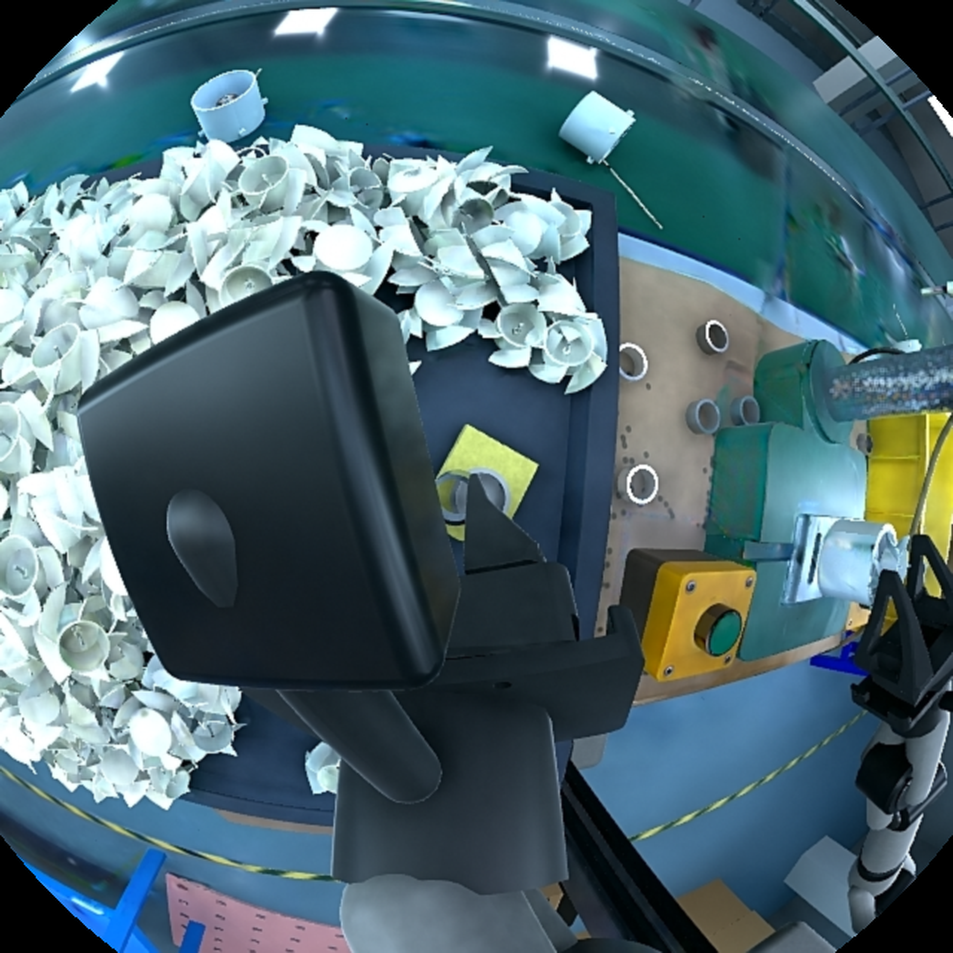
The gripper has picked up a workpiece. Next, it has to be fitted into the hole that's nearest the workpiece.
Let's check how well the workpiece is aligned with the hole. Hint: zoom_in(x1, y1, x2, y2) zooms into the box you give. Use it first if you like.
zoom_in(340, 440, 500, 600)
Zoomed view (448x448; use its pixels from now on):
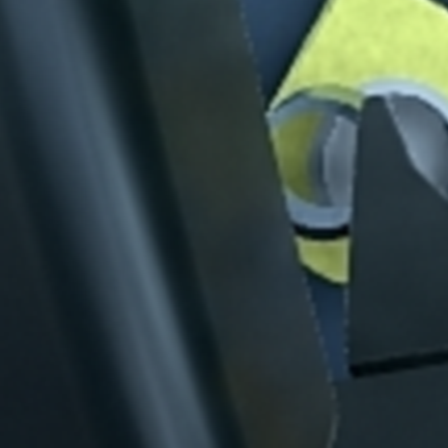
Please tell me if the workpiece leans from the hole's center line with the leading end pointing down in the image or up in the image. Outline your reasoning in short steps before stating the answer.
Leading end at (329, 153)
10 mm back along its center line: (320, 168)
If it were straight, that would be at (339, 156)
The difference has a component of 12.2 px down in the image
At about 6.3 px/mm, that's 12.2 / 6.3 = 1.9 mm
Its rear end leans asin(1.9 / 10) = 11° that way, so its leading end points up in the image
Answer: Up
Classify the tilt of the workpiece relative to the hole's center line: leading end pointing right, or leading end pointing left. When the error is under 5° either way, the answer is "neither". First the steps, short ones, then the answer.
Leading end at (329, 153)
10 mm back along its center line: (320, 168)
If it were straight, that would be at (339, 156)
The difference has a component of 18.7 px left
At about 6.23 px/mm, that's 18.7 / 6.23 = 3.0 mm
Its rear end leans asin(3.0 / 10) = 17° that way, so its leading end points right
Answer: Right
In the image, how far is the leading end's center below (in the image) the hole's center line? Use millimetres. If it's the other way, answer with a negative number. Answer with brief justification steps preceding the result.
Leading end at (329, 153), hole at (393, 164)
Gap along the axis ≈ 8.5 mm
Pushed straight in, it lands at (322, 150)
Its miss has a component of 14.7 px up in the image
Scale that way ≈ 5.7 px/mm
Offset = 14.7 / 5.7 = 2.6 mm
Answer: -2.6
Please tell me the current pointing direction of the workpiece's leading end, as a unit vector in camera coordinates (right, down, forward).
[0.11, -0.20, 0.97]
